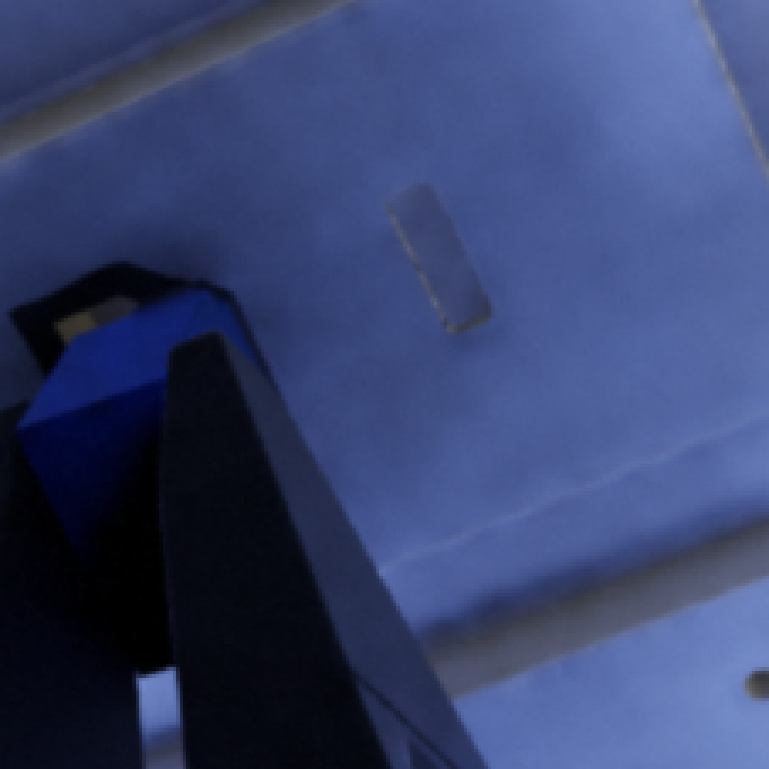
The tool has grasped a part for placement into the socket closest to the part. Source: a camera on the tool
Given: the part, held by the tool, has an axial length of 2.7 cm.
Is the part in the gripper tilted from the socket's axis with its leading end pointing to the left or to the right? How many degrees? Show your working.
Leading end at [221, 373]
20 mm back along its center line: [169, 487]
If it were straight, that would be at [220, 502]
The difference has a component of 51.2 px to the left
At about 13.53 px/mm, that's 51.2 / 13.53 = 3.8 mm
Its back end leans asin(3.8 / 20) = 11° that way, so its leading end points to the right
So: Right, 11°
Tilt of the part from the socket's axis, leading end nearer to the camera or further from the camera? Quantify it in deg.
Further, 3°
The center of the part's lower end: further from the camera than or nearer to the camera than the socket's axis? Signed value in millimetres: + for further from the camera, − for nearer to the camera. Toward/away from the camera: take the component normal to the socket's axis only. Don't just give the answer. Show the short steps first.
Leading end at [221, 373], socket at [150, 392]
Gap along the axis ≈ 4.4 mm
Pushed straight in, it lands at [222, 349]
Its miss has a component of 46.7 px nearer to the camera
Scale that way ≈ 10.37 px/mm
Offset = 46.7 / 10.37 = 4.5 mm
So: -4.5
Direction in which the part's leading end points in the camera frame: [0.20, -0.31, 0.93]
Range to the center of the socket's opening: 17.5 cm
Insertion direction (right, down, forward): [0.01, -0.36, 0.93]
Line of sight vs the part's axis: 27°
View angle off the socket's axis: 29°
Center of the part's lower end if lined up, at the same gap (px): [148, 418]
